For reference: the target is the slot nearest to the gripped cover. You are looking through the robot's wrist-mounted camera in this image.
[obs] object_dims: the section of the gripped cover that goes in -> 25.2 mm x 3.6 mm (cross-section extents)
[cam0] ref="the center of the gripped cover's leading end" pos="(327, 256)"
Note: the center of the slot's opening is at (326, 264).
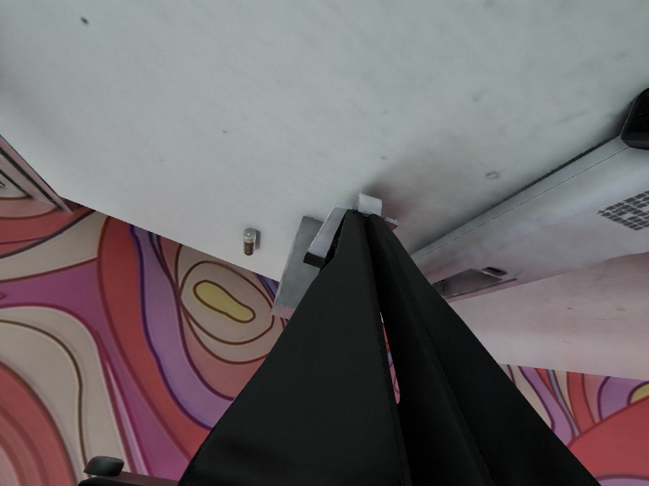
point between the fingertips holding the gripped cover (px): (356, 225)
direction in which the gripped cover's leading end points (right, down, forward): [-0.23, 0.31, 0.92]
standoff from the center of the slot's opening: 10.7 mm
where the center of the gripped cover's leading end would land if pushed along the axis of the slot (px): (322, 262)

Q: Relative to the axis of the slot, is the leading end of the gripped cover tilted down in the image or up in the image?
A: up

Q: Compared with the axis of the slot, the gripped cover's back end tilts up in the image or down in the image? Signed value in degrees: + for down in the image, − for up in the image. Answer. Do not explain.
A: +3.9

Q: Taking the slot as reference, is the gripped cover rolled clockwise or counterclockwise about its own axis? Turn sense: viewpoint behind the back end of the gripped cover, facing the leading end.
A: counterclockwise

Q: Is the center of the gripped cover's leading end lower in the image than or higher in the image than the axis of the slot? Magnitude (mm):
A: 0.9 mm higher

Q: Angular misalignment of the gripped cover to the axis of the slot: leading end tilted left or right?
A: right

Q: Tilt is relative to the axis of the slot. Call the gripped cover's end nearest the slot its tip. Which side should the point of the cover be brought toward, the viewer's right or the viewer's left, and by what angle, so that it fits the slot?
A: The viewer's left, 1.9°
